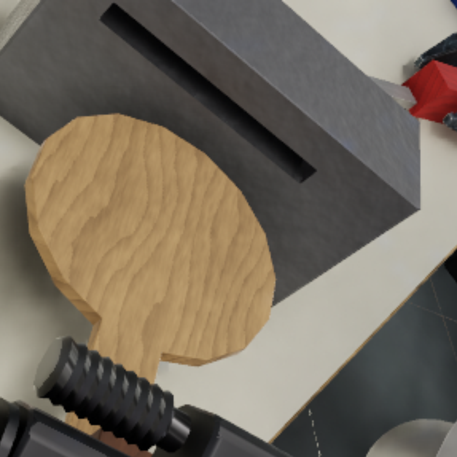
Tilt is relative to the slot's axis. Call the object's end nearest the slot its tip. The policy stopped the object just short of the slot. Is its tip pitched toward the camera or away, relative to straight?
Its tip is pitched toward the camera.
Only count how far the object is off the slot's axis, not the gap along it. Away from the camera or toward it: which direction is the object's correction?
Toward the camera.
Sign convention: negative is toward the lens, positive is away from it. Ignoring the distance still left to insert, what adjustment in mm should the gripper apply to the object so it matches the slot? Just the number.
-10.7
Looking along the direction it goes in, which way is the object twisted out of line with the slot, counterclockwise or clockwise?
It's twisted 6° counterclockwise out of line.
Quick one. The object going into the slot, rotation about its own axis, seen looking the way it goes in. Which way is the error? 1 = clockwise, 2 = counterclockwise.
2
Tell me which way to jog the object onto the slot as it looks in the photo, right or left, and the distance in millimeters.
Right, 4.9 millimeters
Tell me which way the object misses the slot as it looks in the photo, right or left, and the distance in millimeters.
Left, 4.9 millimeters
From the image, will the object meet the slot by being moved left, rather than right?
No
